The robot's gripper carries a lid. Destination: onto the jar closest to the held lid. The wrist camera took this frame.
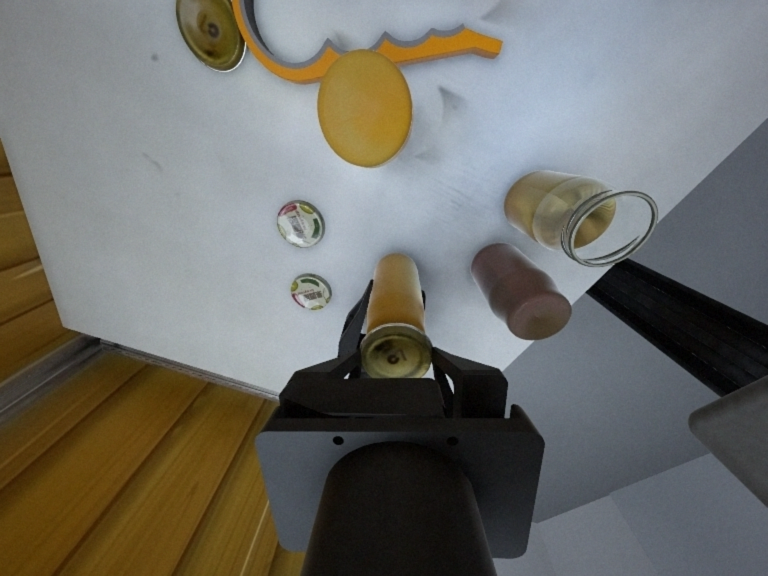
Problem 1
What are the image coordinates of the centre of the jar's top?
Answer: [395, 341]
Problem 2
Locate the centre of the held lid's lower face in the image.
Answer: [396, 352]
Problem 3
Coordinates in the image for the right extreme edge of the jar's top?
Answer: [423, 341]
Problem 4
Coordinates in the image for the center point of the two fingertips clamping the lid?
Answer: [396, 355]
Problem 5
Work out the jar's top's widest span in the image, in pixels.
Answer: 56 px
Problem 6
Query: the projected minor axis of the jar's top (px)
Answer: 42 px
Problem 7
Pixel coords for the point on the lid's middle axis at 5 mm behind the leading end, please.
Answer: [396, 356]
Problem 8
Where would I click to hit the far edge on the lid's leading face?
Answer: [396, 379]
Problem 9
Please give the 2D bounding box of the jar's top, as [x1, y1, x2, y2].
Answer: [368, 319, 423, 360]
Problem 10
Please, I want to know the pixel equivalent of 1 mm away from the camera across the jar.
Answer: 0.9
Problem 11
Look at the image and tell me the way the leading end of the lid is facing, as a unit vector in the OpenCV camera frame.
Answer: [0.03, -0.44, 0.90]
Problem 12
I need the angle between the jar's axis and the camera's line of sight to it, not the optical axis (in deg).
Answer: 43°
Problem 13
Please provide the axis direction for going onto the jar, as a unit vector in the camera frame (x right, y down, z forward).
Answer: [0.05, -0.50, 0.86]
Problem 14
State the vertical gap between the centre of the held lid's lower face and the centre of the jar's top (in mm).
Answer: 15 mm
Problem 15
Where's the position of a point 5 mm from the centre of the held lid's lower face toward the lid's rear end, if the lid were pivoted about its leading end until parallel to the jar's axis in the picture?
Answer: [396, 357]
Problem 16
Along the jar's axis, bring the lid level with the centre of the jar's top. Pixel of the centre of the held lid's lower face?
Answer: [396, 339]
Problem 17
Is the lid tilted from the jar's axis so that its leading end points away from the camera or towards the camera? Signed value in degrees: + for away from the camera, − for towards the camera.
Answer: 4
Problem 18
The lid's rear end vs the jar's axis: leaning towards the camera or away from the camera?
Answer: towards
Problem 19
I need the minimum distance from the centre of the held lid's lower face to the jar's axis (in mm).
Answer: 2 mm
